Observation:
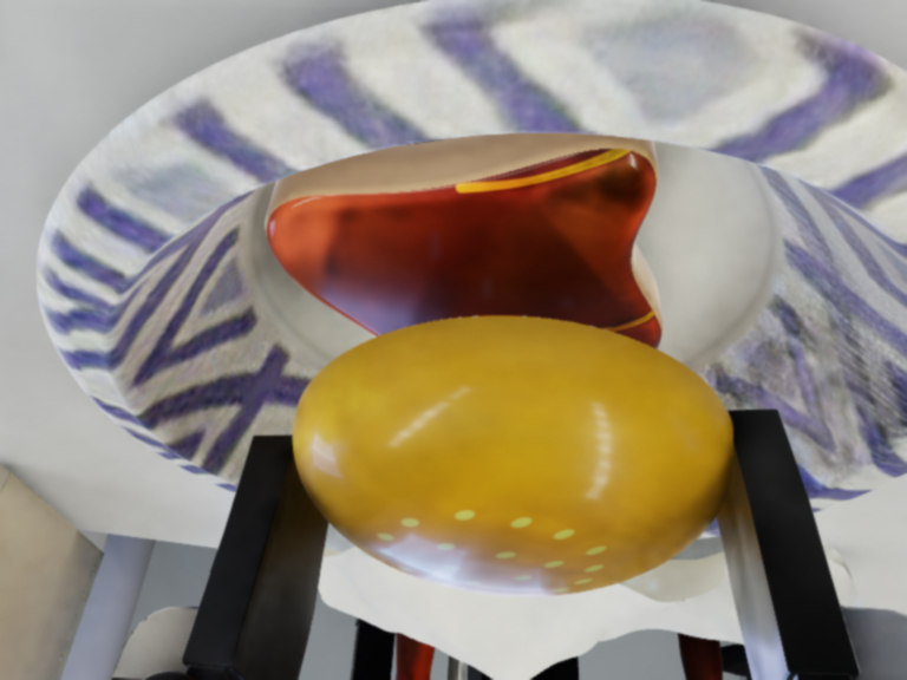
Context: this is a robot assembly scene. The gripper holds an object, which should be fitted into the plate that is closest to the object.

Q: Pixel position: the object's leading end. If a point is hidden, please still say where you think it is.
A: [507, 457]

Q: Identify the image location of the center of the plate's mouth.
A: [504, 428]

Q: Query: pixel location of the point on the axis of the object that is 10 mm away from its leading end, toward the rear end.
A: [505, 511]

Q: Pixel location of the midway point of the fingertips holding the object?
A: [509, 428]

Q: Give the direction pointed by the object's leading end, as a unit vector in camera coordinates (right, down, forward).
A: [0.09, -0.75, 0.66]

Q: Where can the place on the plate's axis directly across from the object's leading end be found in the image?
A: [503, 460]

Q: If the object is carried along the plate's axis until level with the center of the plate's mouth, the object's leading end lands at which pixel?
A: [507, 425]

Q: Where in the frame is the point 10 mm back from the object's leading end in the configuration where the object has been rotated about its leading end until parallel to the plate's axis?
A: [506, 515]

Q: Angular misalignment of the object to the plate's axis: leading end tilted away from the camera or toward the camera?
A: away

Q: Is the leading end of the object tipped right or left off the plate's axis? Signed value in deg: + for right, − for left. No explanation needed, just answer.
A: 1

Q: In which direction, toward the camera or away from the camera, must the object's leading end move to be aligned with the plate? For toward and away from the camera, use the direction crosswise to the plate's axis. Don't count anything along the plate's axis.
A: away

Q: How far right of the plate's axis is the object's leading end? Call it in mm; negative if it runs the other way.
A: 1

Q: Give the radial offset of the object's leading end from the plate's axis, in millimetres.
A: 2
